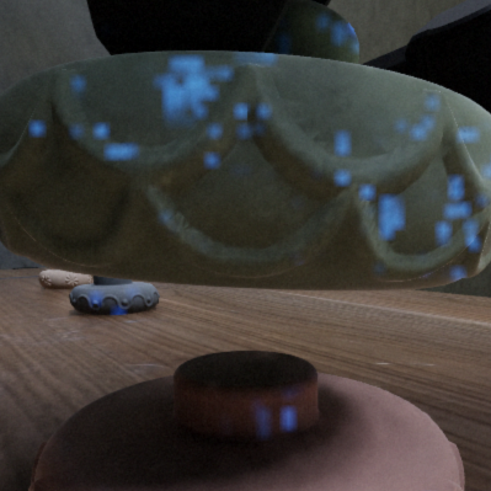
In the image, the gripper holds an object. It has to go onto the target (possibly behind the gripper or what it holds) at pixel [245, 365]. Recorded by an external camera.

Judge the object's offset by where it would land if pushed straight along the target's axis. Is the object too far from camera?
No
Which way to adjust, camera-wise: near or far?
Far.
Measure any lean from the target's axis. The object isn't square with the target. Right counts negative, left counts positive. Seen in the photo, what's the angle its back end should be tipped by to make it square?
3°
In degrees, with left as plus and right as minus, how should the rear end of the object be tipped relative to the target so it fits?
+3°
